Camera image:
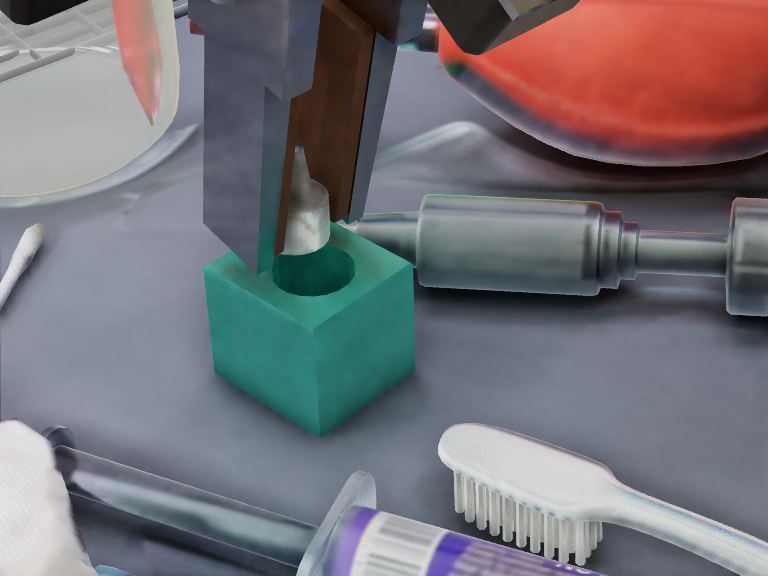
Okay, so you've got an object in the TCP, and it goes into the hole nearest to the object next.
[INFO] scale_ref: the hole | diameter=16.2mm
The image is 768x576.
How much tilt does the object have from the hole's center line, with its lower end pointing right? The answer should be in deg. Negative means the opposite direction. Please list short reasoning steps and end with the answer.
Lower end at x=295, y=235
10 mm back along its center line: x=293, y=191
If it were straight, that would be at x=292, y=191
The difference has a component of 0.9 px right
At about 5.43 px/mm, that's 0.9 / 5.43 = 0.2 mm
Its top leans asin(0.2 / 10) = 1° that way, so its lower end points left
=> -1
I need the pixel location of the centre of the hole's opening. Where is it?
x=312, y=269
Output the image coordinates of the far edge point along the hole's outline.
x=311, y=244
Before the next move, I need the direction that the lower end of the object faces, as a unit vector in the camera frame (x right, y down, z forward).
[0.01, 0.80, 0.61]
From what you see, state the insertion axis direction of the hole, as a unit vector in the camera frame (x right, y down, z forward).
[0.03, 0.79, 0.61]
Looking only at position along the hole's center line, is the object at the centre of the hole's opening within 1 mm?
no
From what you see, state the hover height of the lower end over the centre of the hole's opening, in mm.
5.8 mm
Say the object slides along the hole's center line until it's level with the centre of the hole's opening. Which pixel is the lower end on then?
x=297, y=259
